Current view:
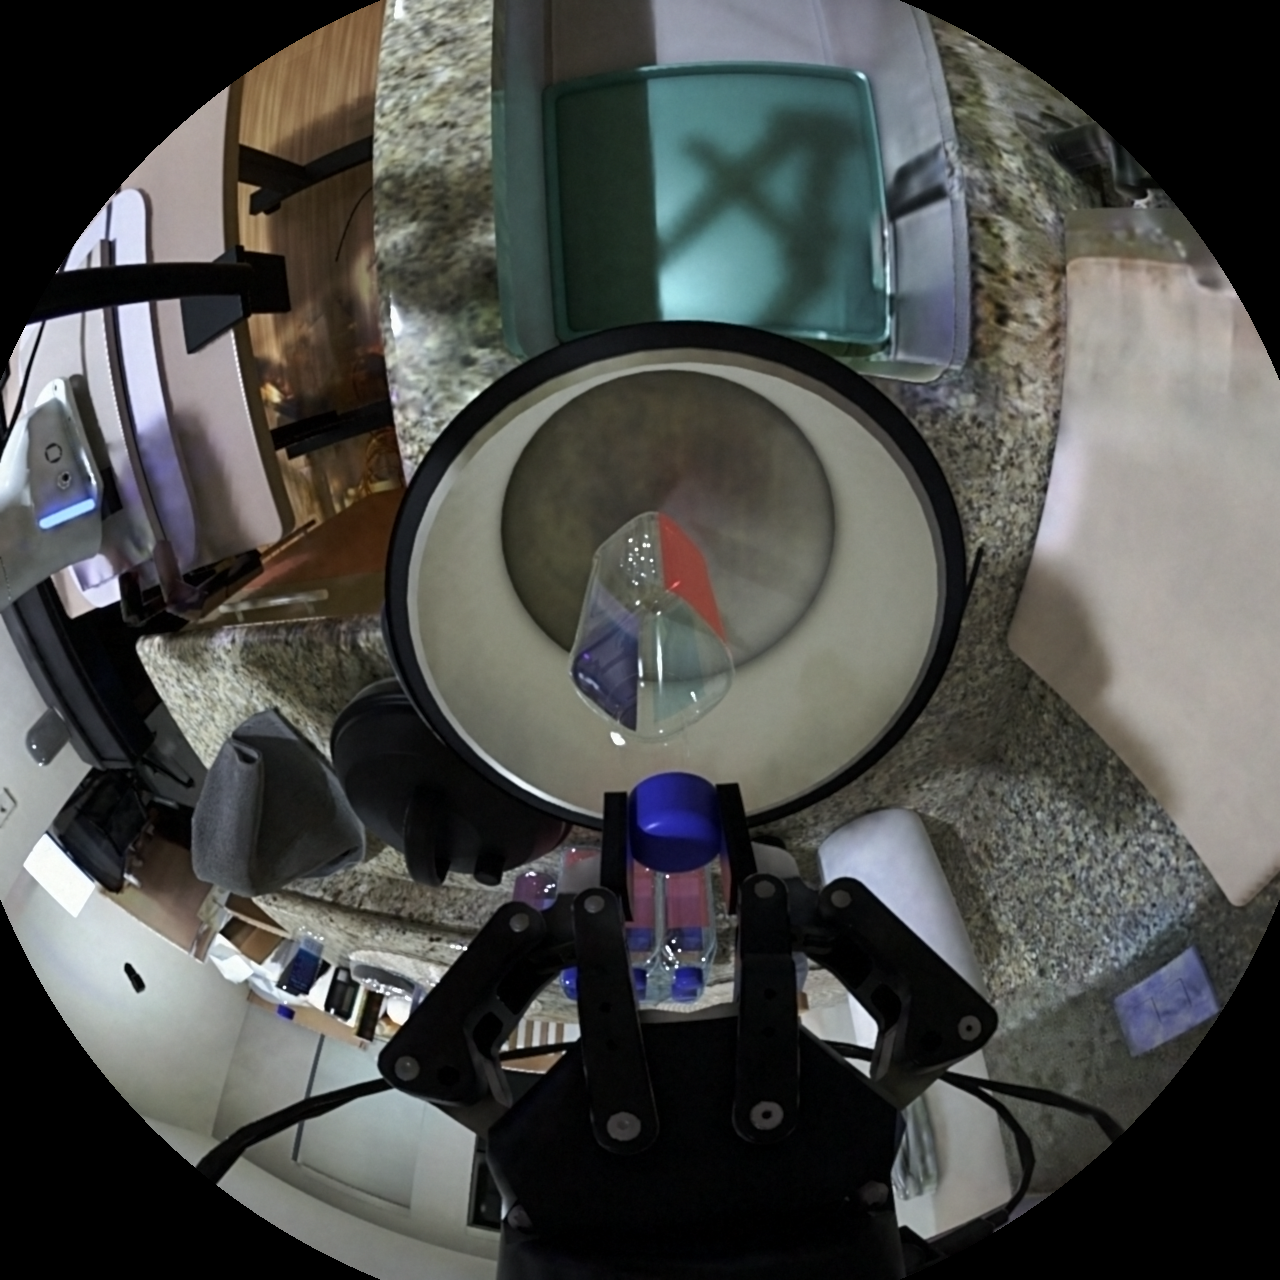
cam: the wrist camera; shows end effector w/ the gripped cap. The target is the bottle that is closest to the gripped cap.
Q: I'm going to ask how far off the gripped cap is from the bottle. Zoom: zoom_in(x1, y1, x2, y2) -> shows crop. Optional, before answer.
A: zoom_in(580, 670, 800, 890)
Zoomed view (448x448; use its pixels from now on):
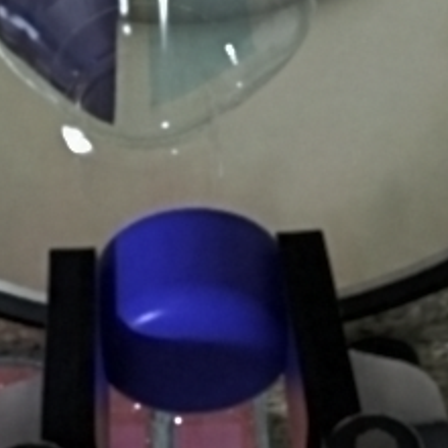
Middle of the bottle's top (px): (149, 173)
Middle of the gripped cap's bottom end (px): (191, 274)
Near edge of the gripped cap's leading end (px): (190, 206)
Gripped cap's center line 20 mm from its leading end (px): (195, 369)
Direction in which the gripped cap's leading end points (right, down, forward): [0.02, -0.46, 0.89]
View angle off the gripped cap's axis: 47°
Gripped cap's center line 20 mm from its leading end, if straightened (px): (196, 376)

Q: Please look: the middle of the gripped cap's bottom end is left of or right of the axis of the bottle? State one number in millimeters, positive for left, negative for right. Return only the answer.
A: -6.3

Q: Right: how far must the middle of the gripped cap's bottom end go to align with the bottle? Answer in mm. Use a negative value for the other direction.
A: -6.3

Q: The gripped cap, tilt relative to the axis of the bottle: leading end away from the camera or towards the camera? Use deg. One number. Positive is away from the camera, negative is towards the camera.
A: +6

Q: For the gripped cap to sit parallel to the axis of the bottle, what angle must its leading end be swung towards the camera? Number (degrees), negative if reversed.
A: +6

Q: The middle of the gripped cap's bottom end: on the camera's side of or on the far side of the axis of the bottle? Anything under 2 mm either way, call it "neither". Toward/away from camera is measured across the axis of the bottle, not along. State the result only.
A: Far side
